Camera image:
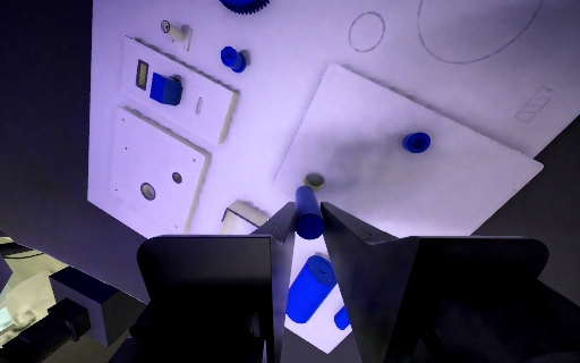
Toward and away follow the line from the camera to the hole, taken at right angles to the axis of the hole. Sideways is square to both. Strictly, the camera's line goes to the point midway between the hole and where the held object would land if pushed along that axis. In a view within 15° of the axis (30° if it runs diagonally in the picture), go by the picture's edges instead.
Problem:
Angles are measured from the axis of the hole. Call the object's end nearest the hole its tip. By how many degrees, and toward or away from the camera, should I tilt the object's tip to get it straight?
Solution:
5 degrees, toward the camera.

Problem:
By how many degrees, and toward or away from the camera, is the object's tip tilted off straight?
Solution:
5 degrees, away from the camera.

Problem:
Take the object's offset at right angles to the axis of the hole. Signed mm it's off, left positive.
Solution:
2.6 mm

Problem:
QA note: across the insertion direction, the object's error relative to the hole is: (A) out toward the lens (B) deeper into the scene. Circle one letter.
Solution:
B

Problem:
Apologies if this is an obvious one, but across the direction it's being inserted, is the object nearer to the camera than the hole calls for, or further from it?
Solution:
further

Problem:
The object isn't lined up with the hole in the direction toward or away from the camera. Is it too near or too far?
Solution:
Too far

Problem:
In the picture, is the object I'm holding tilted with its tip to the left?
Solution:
Yes

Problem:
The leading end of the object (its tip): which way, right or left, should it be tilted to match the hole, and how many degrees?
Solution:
Right, 12°
